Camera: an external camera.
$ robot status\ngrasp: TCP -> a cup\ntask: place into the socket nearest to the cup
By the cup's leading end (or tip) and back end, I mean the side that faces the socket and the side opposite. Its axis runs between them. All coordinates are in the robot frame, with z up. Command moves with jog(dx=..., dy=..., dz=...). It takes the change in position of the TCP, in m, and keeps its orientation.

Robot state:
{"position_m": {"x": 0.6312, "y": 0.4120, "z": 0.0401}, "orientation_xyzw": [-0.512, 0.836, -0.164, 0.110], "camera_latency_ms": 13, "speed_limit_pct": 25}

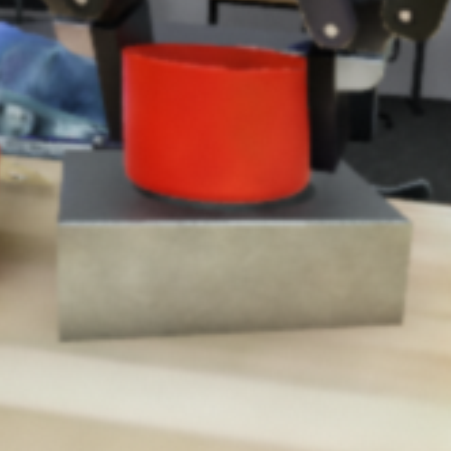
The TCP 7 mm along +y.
jog(dx=0.0000, dy=0.0070, dz=0.0000)
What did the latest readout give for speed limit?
25%
